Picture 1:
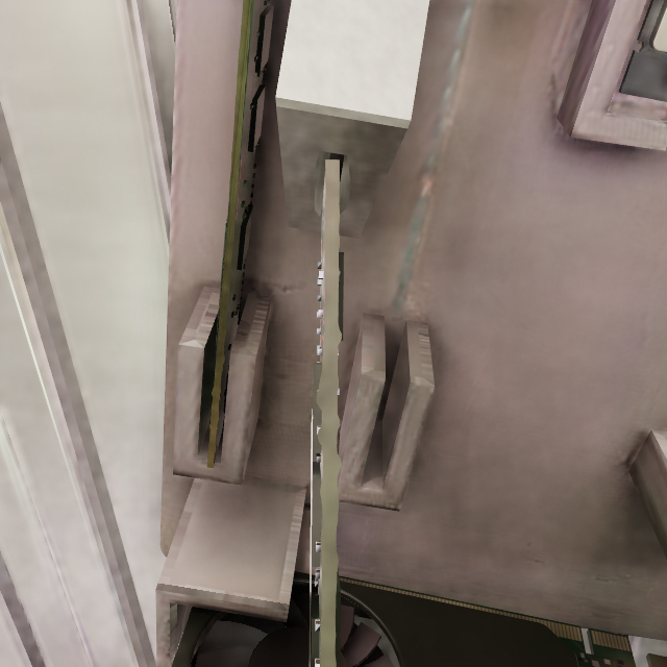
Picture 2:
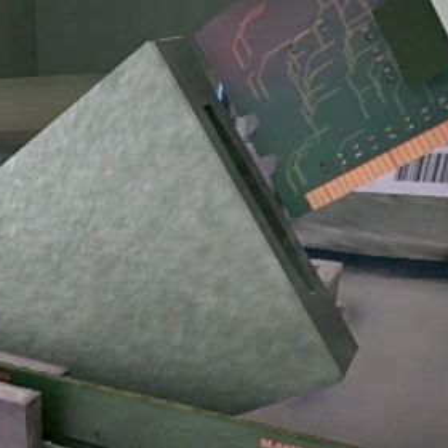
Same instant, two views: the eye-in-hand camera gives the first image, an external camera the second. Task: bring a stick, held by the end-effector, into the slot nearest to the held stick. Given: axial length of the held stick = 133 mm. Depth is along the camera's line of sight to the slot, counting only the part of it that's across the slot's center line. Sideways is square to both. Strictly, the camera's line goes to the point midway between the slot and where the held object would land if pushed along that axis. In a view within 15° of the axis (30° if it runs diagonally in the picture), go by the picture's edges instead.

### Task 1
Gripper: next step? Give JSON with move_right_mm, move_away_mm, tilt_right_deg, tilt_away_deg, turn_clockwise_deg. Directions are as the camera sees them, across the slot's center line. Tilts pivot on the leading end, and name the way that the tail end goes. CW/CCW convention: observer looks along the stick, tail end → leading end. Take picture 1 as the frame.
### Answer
{"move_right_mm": 0.3, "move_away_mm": 10.3, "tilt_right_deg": -9, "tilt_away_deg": -2, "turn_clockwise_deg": 0}
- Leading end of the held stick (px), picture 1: (328, 194)
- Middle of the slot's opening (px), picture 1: (331, 191)
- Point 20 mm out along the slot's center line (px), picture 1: (306, 347)
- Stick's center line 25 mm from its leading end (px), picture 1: (326, 417)
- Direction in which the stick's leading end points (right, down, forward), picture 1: [0.01, -1.00, 0.02]
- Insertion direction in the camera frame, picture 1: [0.16, -0.99, 0.05]
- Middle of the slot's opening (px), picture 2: (261, 199)
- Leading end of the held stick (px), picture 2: (244, 128)
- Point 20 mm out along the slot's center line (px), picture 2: (404, 119)
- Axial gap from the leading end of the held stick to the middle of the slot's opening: 3.0 mm
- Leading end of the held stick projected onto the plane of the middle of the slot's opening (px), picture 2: (226, 139)
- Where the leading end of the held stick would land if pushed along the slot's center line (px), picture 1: (332, 169)
